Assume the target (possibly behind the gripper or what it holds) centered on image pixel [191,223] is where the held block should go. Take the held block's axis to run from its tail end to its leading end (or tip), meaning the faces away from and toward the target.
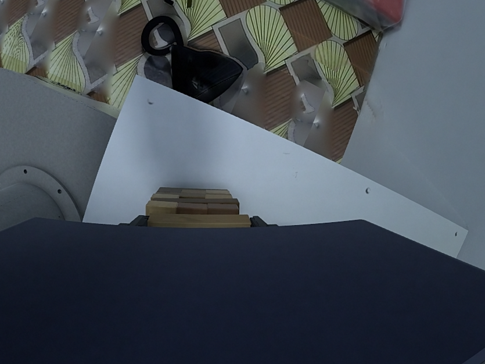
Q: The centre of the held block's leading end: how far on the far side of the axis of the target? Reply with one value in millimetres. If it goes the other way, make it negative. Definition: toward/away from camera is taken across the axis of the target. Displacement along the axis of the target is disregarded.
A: 0

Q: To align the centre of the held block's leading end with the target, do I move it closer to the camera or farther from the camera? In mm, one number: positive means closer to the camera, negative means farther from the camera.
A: 0

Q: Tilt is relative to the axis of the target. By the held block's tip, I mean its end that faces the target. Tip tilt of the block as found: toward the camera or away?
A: As found, the tip is tilted 8° toward the camera.

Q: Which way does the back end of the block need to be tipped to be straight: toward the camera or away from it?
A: The back end needs to be tipped toward the camera.

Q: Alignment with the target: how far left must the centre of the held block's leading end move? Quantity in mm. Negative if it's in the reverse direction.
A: 5

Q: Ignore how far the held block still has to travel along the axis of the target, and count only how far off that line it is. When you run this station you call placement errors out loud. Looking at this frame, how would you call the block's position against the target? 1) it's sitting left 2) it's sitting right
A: 2

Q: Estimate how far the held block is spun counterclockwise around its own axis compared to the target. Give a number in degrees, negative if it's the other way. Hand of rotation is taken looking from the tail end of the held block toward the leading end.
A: 1
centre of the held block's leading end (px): x=198, y=228
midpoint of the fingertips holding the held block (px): x=198, y=228
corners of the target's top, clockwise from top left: x=175, y=207, x=207, y=208, x=206, y=238, x=175, y=237
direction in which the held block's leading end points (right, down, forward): [-0.05, -0.20, 0.98]
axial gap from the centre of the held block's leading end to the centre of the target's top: 8 mm
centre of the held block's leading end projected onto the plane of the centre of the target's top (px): x=198, y=224
